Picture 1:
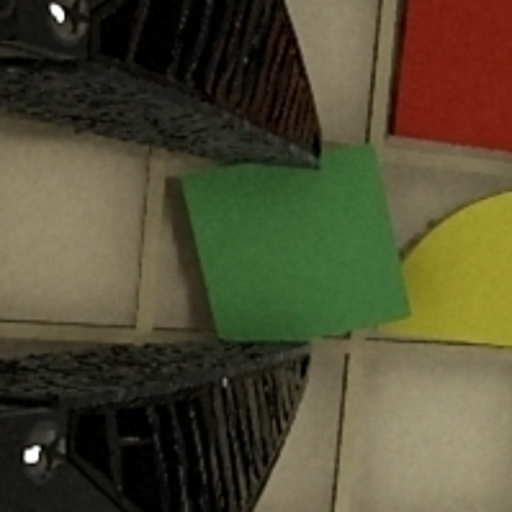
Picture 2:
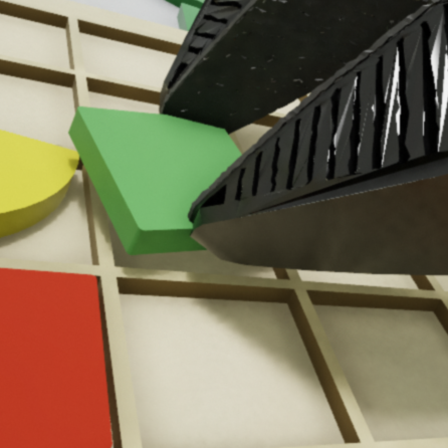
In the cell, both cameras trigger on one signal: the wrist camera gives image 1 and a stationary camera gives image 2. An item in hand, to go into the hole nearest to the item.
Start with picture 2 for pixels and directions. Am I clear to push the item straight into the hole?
Not yet. Swing the item's back end 6.9° left and 3.4° to the far side, pivoting on its leading end. Turn it 16.6° clockwise, as seen from its back end. Shift the item 4.0 mm right and 1.3 mm to the far side. Then guide it straight in.
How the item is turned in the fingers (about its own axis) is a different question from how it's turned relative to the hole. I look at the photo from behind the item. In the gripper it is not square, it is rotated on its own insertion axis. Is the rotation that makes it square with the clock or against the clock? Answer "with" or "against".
with
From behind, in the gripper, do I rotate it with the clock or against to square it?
with
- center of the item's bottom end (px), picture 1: [298, 249]
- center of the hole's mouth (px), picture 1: [263, 242]
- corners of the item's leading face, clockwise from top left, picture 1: [180, 176], [370, 146], [408, 316], [223, 356]
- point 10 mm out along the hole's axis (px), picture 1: [272, 248]
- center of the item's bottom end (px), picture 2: [173, 189]
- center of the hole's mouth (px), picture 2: [190, 216]
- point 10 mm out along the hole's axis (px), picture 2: [208, 167]
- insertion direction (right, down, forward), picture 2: [-0.38, 0.79, 0.48]
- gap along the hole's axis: 4.8 mm
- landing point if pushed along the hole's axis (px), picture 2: [165, 212]
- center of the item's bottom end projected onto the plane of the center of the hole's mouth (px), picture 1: [293, 246]
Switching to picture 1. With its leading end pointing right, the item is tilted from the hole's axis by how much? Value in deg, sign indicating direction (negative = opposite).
+4.4
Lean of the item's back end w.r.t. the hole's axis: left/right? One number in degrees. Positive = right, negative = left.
-4.4
